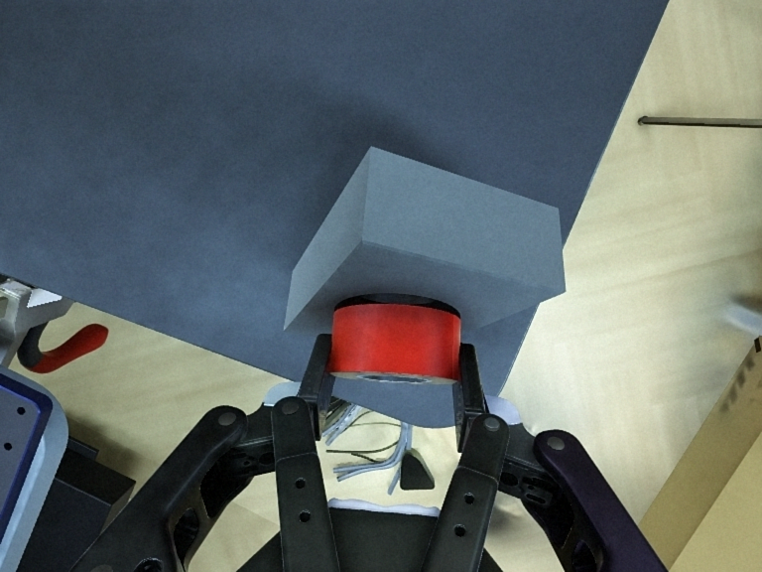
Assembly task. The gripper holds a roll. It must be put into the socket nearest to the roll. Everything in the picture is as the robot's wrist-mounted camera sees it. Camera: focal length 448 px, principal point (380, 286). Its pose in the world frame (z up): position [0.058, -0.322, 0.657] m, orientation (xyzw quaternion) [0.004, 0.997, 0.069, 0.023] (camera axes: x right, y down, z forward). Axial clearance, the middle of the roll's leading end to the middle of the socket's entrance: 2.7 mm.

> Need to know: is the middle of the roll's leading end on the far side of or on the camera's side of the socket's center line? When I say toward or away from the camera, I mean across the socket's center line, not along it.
camera's side

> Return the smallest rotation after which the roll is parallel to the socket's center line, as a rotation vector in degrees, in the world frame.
[6, 0, 0]

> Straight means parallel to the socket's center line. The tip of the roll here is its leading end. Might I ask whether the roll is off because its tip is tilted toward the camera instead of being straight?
Yes

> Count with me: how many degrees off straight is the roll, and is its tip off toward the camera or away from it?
6 degrees, toward the camera.

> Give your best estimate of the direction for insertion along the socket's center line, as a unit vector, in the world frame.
[-0.05, -0.87, -0.50]

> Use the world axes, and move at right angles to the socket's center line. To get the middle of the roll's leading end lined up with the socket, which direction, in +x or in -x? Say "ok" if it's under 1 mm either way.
ok

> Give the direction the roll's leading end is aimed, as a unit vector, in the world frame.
[-0.06, -0.91, -0.40]

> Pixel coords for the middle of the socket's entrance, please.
(396, 315)

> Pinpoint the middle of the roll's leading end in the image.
(396, 318)

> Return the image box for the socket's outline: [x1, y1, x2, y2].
[334, 293, 460, 333]

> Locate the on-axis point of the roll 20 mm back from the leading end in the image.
(394, 367)

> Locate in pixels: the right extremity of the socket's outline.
(459, 319)

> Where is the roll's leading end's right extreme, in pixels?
(459, 321)

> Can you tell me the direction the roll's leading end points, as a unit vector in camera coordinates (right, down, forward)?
[0.06, -0.96, 0.27]

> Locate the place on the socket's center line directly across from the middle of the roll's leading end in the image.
(396, 322)

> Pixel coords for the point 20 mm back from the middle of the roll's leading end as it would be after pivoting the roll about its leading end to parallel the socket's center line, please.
(394, 366)

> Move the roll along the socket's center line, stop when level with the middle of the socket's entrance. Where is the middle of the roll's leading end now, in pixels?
(397, 312)

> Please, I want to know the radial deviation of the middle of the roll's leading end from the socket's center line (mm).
5.2 mm
